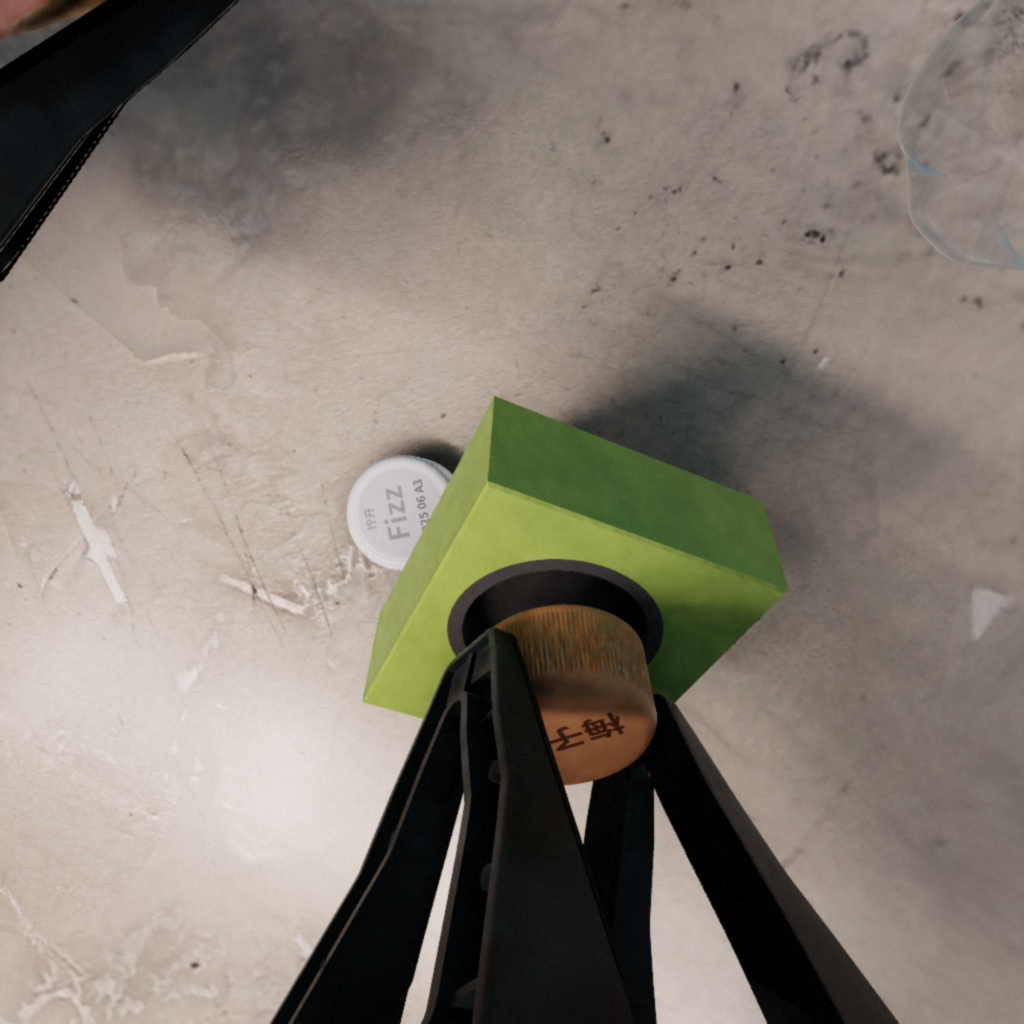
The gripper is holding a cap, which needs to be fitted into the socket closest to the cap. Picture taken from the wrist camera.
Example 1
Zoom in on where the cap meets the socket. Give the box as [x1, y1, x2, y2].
[320, 390, 710, 780]
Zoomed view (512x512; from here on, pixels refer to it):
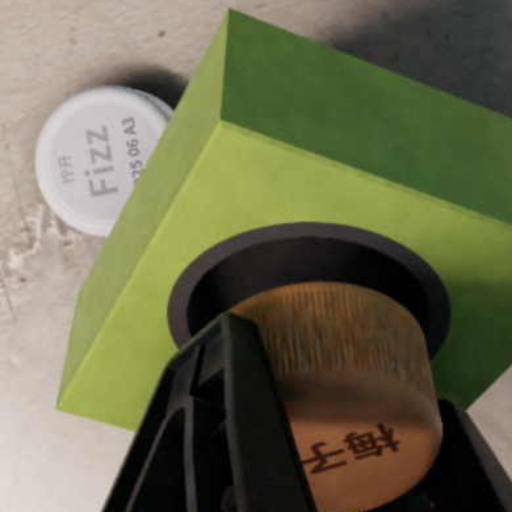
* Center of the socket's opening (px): [308, 321]
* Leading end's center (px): [311, 359]
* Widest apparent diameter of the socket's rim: 244 px
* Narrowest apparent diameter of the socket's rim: 157 px
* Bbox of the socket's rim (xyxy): [187, 236, 431, 394]
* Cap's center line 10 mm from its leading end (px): [318, 422]
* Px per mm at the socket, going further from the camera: 4.8
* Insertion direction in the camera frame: [0.03, -0.67, 0.74]
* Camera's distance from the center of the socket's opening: 15.0 cm
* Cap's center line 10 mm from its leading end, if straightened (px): [312, 424]
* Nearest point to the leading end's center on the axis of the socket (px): [308, 356]
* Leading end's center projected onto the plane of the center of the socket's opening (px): [310, 324]

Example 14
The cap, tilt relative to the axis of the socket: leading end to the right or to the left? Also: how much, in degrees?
5° left

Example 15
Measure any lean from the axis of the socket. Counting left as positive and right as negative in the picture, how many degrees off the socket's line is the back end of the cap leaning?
-5°

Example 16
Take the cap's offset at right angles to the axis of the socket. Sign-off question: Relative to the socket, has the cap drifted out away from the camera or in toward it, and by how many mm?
Out away from the camera, 0.6 mm

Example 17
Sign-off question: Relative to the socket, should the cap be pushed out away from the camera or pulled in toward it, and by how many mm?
In toward the camera, 0.6 mm

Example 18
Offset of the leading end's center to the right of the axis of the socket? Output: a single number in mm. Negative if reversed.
+0.4

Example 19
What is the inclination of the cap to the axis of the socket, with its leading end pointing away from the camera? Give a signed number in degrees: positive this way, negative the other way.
+2

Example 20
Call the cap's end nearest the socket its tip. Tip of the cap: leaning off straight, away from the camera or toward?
Away
